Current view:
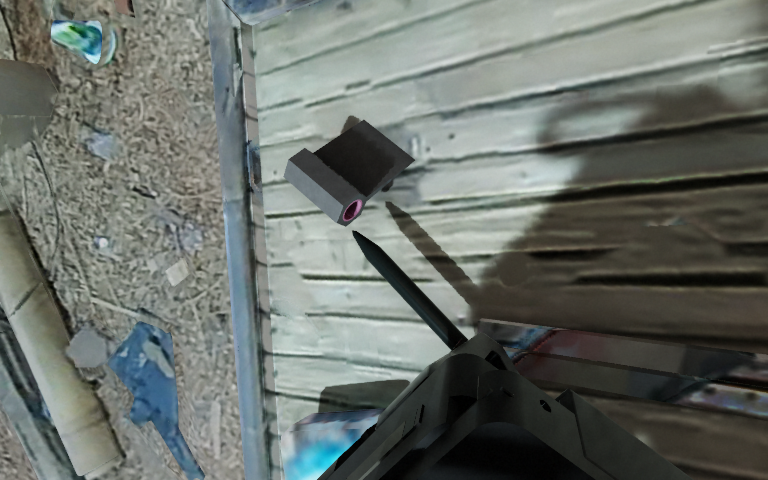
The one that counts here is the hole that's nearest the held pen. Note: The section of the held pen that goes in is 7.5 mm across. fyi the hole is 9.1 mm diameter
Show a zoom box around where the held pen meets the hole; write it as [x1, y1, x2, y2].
[290, 160, 410, 280]
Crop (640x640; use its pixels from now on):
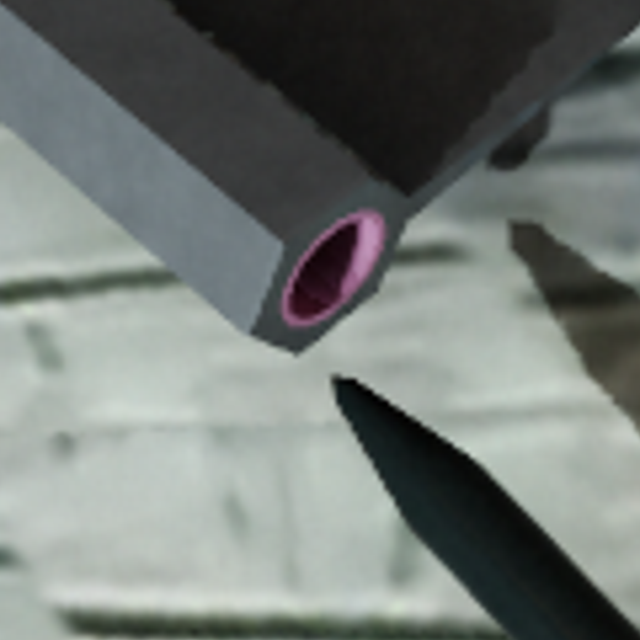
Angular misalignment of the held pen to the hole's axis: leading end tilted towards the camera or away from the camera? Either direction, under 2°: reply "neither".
Towards
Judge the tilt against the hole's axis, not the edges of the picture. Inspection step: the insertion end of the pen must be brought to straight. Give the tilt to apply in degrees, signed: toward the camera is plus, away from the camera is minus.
-3°
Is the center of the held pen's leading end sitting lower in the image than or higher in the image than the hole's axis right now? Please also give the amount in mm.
Lower, 6 mm
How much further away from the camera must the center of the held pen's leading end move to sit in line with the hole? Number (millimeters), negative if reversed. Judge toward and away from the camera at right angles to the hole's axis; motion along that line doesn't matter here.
-9
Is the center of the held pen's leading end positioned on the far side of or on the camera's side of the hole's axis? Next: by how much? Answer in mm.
Far side, 9 mm
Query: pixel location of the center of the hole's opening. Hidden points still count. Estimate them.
[333, 269]
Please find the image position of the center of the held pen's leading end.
[329, 372]
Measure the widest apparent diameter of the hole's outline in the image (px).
122 px
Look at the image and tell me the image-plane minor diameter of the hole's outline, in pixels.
54 px
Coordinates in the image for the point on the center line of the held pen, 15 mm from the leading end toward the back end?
[454, 506]
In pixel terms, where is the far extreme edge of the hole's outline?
[353, 287]
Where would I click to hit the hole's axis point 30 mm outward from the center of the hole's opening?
[623, 514]
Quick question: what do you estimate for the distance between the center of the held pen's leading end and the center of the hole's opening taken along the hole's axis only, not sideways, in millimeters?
1 mm
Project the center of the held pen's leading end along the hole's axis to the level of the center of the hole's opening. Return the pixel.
[319, 364]
